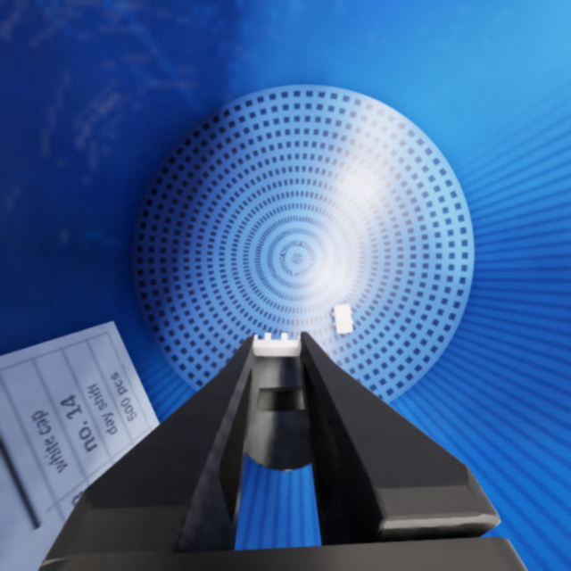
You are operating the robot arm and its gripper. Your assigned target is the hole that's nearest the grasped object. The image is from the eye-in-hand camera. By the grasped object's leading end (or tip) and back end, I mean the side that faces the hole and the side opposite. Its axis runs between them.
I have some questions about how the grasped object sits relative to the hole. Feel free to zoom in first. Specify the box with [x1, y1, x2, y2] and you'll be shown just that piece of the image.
[210, 280, 360, 430]
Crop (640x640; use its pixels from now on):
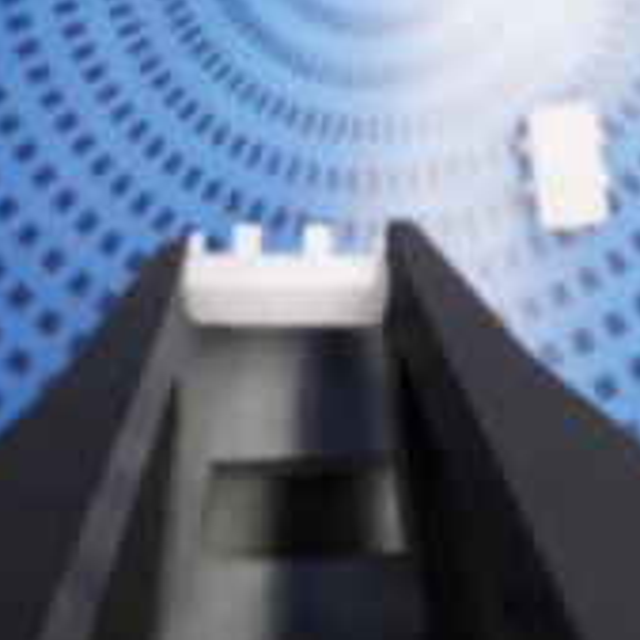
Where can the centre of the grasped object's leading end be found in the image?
(285, 302)
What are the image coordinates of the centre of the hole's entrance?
(318, 504)
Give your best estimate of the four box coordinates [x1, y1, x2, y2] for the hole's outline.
[200, 450, 439, 563]
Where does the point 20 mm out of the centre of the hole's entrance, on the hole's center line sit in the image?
(327, 464)
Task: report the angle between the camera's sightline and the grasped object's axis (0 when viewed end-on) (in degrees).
20 degrees
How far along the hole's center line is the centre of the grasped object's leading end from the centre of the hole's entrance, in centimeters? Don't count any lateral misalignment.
Unclear when looking along the axis: roughly 0.7 to 2.1 cm. A side view would help.
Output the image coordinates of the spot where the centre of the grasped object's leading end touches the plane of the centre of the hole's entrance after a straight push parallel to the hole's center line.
(284, 331)
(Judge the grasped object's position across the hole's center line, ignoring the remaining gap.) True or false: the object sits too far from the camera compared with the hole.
True
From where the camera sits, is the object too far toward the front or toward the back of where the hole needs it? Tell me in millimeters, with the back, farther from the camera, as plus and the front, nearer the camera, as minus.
+20 mm
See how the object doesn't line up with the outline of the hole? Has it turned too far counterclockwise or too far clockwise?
clockwise
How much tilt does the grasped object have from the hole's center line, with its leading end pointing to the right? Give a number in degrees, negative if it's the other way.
1
